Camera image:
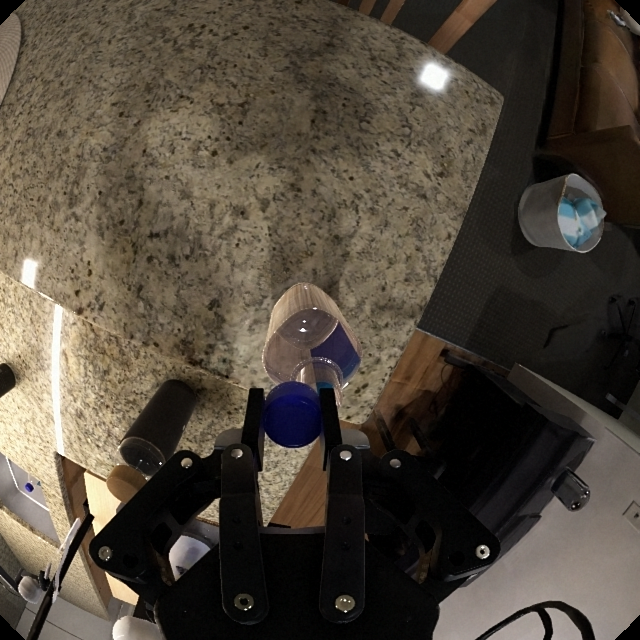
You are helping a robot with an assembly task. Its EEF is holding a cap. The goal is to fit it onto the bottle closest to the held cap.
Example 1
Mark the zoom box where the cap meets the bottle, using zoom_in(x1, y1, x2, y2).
zoom_in(190, 360, 360, 530)
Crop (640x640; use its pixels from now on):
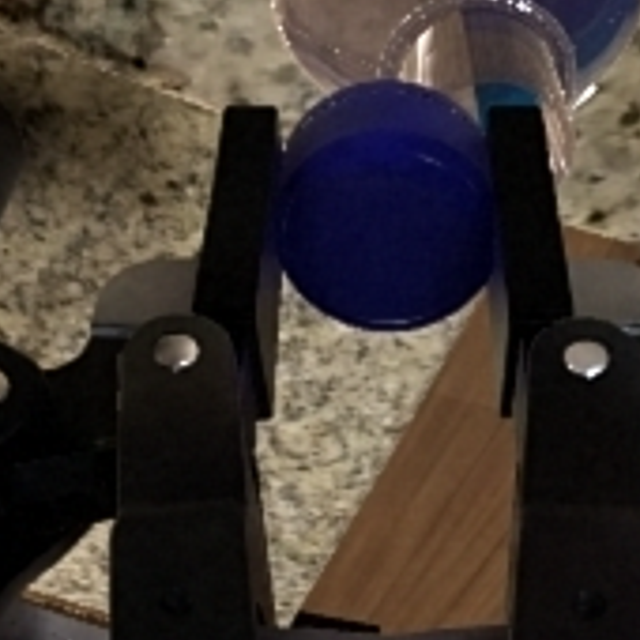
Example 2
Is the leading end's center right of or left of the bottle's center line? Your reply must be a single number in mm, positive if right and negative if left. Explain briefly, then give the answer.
Leading end at (388, 179), bottle at (489, 147)
Gap along the axis ≈ 8.1 mm
Pushed straight on, it lands at (387, 149)
Its miss has a component of 102.4 px left
Scale that way ≈ 6.89 px/mm
Offset = 102.4 / 6.89 = 14.9 mm
Final answer: -14.9
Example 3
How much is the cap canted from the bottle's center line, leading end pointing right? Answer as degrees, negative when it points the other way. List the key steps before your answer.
Leading end at (388, 179)
10 mm back along its center line: (387, 210)
If it were straight, that would be at (389, 220)
The difference has a component of 0.1 px left
At about 7.64 px/mm, that's 0.1 / 7.64 = 0.0 mm
Its back end leans asin(0.0 / 10) = 0° that way
Final answer: 0
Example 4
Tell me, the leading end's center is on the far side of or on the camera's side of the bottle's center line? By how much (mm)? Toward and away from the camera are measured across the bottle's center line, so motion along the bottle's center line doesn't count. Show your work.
Leading end at (388, 179), bottle at (489, 147)
Gap along the axis ≈ 8.1 mm
Pushed straight on, it lands at (387, 149)
Its miss has a component of 8.8 px towards the camera
Scale that way ≈ 5.79 px/mm
Offset = 8.8 / 5.79 = 1.5 mm
Final answer: Camera's side, 1.5 mm
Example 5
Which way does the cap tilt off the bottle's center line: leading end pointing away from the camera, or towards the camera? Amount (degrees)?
Away, 8 degrees
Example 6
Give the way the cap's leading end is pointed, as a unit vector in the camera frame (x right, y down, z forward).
[-0.08, -0.14, 0.99]
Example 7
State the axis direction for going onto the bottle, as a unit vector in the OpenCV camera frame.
[-0.10, -0.28, 0.95]
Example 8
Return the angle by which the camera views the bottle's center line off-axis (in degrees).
32 degrees
